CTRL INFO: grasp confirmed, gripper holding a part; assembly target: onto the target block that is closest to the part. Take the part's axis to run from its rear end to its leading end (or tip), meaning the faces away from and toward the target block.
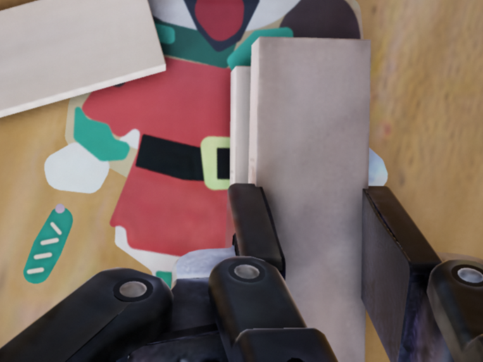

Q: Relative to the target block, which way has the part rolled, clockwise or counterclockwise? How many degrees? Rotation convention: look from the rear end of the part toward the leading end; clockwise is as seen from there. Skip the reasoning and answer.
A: Clockwise, 1 degree

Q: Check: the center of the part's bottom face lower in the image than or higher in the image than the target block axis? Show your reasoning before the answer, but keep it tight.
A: Leading end at x=299, y=210, target block at x=283, y=220
Gap along the axis ≈ 10.6 mm
Pushed straight on, it lands at x=292, y=207
Its miss has a component of 13.1 px up in the image
Scale that way ≈ 4.11 px/mm
Offset = 13.1 / 4.11 = 3.2 mm
Answer: Higher

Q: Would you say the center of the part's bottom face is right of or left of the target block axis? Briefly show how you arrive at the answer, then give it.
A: Leading end at x=299, y=210, target block at x=283, y=220
Gap along the axis ≈ 10.6 mm
Pushed straight on, it lands at x=292, y=207
Its miss has a component of 8.6 px right
Scale that way ≈ 4.09 px/mm
Offset = 8.6 / 4.09 = 2.1 mm
Answer: Right

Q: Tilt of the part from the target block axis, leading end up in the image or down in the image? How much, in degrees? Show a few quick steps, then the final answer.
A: Leading end at x=299, y=210
10 mm back along its center line: x=307, y=215
If it were straight, that would be at x=307, y=214
The difference has a component of 0.8 px down in the image
At about 4.62 px/mm, that's 0.8 / 4.62 = 0.2 mm
Its rear end leans asin(0.2 / 10) = 1° that way, so its leading end points up in the image
Answer: Up, 1 degree

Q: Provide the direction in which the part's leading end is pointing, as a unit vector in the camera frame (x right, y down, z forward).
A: [0.00, 0.02, 1.00]

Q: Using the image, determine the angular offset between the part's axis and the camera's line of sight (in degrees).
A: 11 degrees

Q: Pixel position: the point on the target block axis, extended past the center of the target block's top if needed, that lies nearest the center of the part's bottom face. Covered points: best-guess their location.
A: x=290, y=224
